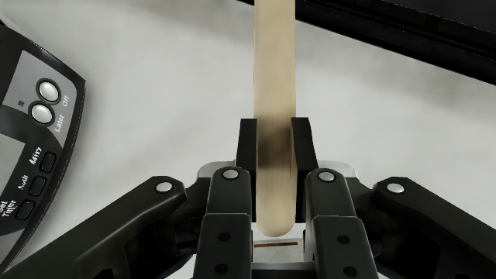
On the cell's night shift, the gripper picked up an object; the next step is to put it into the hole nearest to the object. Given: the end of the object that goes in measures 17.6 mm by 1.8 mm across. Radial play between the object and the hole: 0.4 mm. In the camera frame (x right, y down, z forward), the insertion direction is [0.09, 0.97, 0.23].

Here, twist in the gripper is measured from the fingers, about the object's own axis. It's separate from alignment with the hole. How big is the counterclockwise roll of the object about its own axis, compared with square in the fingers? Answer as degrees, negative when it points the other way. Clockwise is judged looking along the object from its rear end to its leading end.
2
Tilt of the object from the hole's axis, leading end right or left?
Left
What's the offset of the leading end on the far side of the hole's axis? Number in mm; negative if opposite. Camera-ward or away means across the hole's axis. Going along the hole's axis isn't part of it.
5.2
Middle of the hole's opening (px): (275, 244)
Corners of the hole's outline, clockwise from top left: (253, 244), (297, 241), (297, 244), (253, 247)
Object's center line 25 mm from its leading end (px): (274, 182)
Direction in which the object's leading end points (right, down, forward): [0.01, 0.97, 0.26]
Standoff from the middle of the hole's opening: 1.1 mm
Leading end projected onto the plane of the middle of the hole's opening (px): (274, 238)
